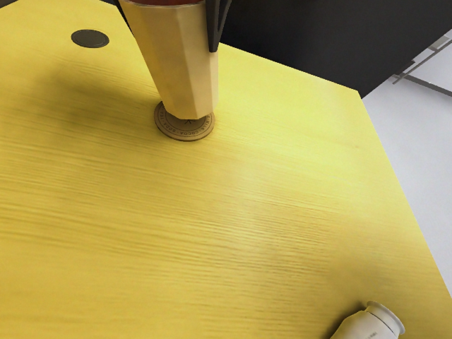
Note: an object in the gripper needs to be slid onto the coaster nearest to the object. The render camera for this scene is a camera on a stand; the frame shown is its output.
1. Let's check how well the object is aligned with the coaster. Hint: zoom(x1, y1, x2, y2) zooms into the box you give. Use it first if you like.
zoom(100, 0, 290, 190)
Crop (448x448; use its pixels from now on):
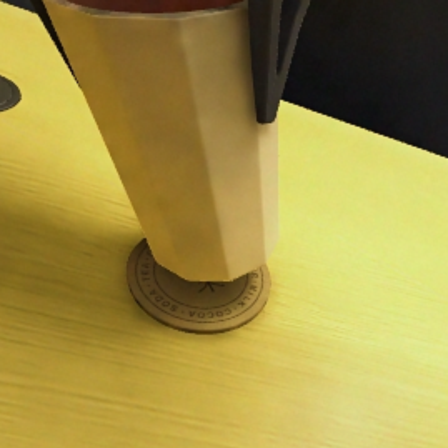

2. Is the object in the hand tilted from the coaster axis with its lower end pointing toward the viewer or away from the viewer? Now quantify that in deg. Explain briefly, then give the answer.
If it were straight, the object would be seen about 49° from end-on
It's seen about 55° from end-on
Its back end leans 55 - 49 = 6° away from the viewer, so its lower end points toward the viewer
Answer: 6° toward

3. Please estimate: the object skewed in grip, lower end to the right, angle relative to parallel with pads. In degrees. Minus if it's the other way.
0

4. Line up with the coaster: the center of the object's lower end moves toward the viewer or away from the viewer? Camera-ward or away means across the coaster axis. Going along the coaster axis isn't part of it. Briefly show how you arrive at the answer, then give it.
Lower end at (216, 240), coaster at (202, 272)
Gap along the axis ≈ 23.6 mm
Pushed straight on, it lands at (216, 268)
Its miss has a component of 5.0 px away from the viewer
Scale that way ≈ 1.08 px/mm
Offset = 5.0 / 1.08 = 4.6 mm
Answer: toward

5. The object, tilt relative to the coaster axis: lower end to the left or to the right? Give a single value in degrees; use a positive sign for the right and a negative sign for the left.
10

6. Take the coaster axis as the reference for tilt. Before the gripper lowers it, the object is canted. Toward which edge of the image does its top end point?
Left
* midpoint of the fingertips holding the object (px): (177, 108)
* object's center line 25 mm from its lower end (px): (208, 201)
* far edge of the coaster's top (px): (201, 223)
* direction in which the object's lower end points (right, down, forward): [-0.02, 0.48, 0.88]
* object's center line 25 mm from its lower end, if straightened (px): (216, 204)
